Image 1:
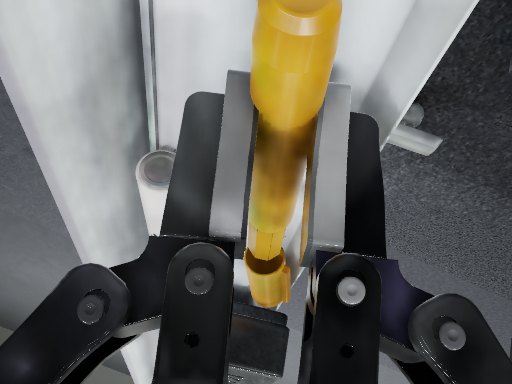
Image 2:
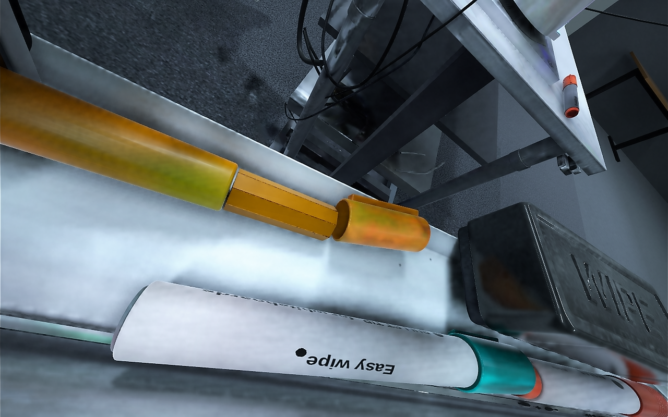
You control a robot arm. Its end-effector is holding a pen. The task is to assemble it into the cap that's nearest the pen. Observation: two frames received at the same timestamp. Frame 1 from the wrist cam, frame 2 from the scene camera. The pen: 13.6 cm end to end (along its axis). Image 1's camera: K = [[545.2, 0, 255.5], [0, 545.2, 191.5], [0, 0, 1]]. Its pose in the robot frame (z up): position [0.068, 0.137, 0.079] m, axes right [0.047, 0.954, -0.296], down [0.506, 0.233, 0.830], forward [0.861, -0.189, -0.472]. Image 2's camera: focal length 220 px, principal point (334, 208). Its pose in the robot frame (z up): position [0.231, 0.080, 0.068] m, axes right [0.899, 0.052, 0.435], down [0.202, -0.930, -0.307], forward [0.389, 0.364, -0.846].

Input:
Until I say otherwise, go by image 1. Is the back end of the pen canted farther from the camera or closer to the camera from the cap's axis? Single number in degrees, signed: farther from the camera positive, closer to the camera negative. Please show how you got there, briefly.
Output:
If it were straight, the pen would be seen about 25° from end-on
It's seen about 18° from end-on
Its back end leans 25 - 18 = 7° closer to the camera, so its leading end points farther from the camera
=> -7
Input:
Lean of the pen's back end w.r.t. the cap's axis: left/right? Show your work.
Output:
Leading end at (265, 243)
50 mm back along its center line: (272, 194)
If it were straight, that would be at (260, 175)
The difference has a component of 10.6 px right
At about 3.23 px/mm, that's 10.6 / 3.23 = 3.3 mm
Its back end leans asin(3.3 / 50) = 4° that way, so its leading end points left
=> right
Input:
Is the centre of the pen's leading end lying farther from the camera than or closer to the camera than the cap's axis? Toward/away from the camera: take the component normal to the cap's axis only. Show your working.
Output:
Image 1: leading end at (265, 243), cap at (264, 256)
Image 2: leading end at (328, 223), cap at (339, 219)
Let g be the gap along the axis, d the offset away from image 1's camera, and s the offset to the right in image 1
s ≈ 0.7 mm
In image 1 it looks 4.9 mm out along the axis: 0.4 g + 0.91 d = 4.9
In image 2 it looks 3.9 mm out along the axis: 0.91 g + 0.31 d + 0.28 s = 3.9
Solving: g = 2.6 mm, d = 4.2 mm
=> farther
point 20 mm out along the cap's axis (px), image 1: (262, 234)
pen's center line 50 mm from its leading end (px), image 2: (178, 169)
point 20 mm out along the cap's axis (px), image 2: (286, 208)
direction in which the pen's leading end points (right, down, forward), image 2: [0.84, 0.33, 0.43]
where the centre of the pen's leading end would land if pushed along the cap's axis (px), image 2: (334, 224)
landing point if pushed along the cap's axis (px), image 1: (265, 246)
